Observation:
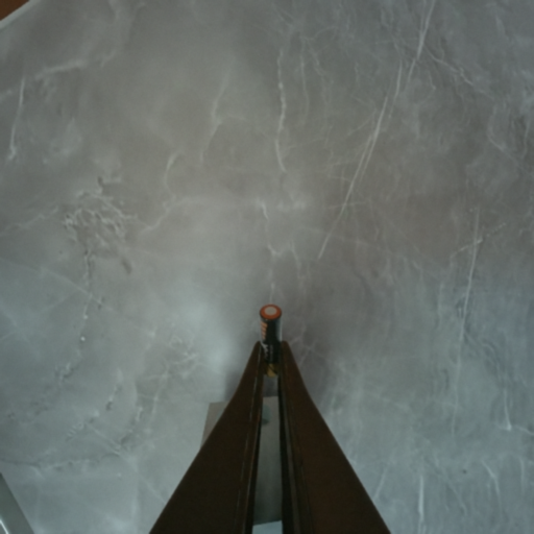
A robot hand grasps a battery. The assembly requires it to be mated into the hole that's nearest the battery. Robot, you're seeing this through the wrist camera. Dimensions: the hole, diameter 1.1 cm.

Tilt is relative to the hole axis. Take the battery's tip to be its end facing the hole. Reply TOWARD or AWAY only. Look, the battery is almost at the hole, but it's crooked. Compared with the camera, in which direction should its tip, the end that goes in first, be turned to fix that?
TOWARD
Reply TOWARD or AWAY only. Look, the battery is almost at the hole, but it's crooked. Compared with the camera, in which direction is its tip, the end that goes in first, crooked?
AWAY
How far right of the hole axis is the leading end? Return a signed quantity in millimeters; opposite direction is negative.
4
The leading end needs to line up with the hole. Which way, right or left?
left
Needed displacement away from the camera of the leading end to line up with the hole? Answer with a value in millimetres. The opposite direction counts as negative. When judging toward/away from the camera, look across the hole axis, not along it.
-5
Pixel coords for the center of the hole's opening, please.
(262, 414)
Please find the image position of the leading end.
(270, 370)
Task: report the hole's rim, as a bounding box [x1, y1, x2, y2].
[253, 404, 271, 425]
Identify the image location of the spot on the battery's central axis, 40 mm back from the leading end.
(270, 318)
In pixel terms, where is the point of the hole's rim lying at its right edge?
(271, 414)
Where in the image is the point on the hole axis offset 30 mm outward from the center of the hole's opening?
(262, 374)
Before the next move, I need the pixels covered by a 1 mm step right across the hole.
1.7
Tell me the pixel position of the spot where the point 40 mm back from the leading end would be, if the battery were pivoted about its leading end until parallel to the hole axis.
(272, 308)
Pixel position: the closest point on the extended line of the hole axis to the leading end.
(262, 378)
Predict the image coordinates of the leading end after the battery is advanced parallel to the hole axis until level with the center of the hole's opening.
(269, 404)
